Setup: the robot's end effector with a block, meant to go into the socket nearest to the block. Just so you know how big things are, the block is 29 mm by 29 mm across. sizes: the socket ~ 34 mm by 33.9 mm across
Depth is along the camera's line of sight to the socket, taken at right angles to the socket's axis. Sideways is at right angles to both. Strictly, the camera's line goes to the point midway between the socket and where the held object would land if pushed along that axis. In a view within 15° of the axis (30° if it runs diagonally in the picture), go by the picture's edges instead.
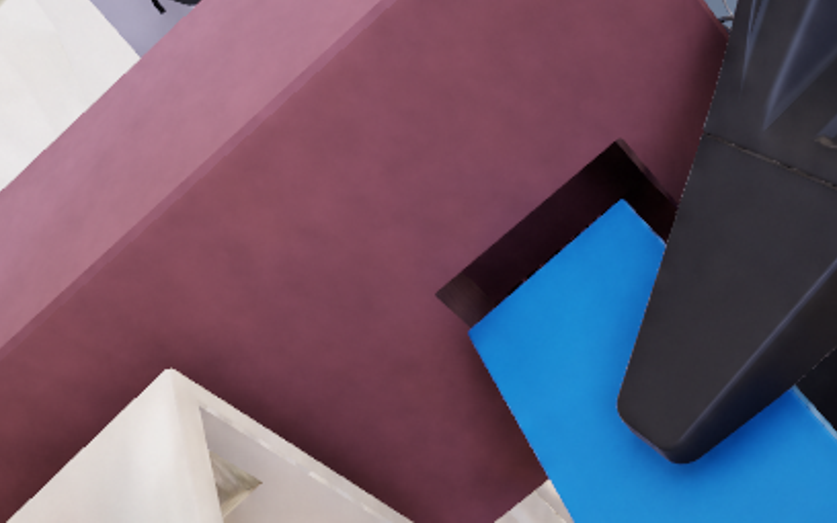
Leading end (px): [597, 317]
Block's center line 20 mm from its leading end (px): [660, 404]
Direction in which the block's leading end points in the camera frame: [-0.23, -0.50, 0.84]
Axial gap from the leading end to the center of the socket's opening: 2.7 mm
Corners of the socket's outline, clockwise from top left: [433, 294], [620, 136], [734, 270], [561, 409]
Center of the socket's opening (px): [589, 282]
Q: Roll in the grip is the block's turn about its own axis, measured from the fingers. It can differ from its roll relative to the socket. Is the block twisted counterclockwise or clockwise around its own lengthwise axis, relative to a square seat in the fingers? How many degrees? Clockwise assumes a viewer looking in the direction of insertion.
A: 6° counterclockwise
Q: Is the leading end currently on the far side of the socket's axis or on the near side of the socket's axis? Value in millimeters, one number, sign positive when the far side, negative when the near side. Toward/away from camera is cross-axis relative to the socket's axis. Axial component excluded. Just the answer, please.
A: 4.1
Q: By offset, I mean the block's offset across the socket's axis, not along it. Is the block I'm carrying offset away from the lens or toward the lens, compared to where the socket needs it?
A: It's offset away from the lens.
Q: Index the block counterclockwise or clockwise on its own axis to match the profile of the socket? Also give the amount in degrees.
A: 1° clockwise
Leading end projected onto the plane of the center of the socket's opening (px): [589, 306]
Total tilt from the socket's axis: 0°
